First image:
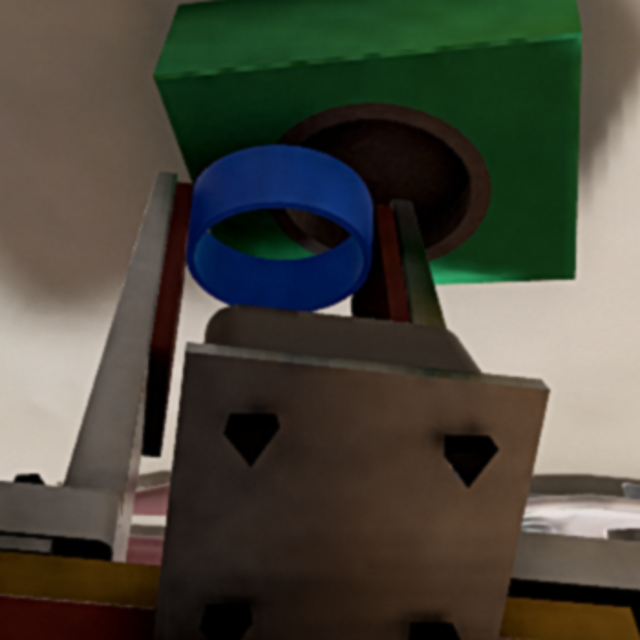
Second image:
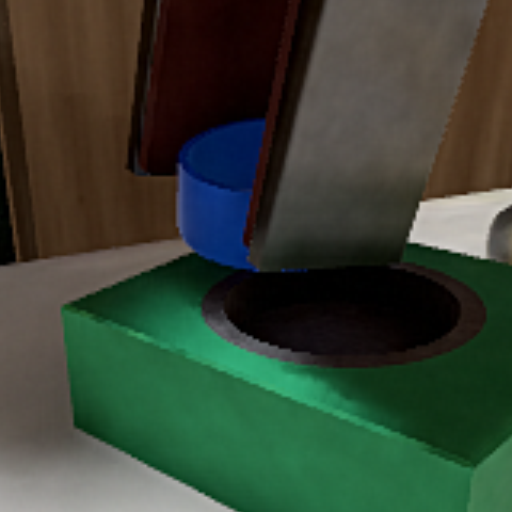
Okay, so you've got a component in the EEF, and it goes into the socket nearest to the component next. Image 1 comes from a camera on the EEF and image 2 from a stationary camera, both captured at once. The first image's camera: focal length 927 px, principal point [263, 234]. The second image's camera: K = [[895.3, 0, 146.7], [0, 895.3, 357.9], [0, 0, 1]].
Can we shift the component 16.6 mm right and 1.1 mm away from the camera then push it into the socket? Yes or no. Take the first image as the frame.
No. Swing the component's rear end 6° left and 4° towards the camera, pivoting on its leading end. Then make that move, and push it straight in.

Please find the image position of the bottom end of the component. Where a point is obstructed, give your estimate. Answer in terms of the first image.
[280, 209]

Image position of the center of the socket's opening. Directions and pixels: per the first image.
[374, 193]

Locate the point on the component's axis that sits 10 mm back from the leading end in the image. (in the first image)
[278, 252]

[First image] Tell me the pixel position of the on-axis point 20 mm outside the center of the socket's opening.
[367, 274]

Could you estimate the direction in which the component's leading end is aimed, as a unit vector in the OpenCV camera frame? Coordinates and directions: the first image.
[0.04, -0.77, 0.63]

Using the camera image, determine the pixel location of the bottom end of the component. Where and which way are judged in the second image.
[279, 223]

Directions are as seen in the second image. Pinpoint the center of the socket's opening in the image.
[339, 303]

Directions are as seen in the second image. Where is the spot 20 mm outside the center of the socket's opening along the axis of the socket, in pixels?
[344, 174]

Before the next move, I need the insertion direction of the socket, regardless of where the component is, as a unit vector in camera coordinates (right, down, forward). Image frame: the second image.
[0.06, 0.89, 0.45]

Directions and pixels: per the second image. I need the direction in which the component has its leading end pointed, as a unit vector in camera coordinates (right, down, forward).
[0.07, 0.83, 0.56]

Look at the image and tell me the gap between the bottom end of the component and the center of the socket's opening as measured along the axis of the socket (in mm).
8.2

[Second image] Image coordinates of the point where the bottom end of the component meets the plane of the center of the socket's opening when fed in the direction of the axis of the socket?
[278, 270]

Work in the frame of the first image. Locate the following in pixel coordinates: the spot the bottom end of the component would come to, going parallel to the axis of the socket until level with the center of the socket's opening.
[285, 178]

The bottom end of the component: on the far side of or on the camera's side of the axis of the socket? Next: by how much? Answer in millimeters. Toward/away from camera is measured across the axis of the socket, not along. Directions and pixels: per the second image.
13.6 mm to the far side

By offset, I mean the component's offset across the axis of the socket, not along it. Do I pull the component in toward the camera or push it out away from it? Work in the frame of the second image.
Pull it in toward the camera, 13.6 mm.

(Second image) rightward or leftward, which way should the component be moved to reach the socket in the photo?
rightward

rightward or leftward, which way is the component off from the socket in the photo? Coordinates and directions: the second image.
leftward
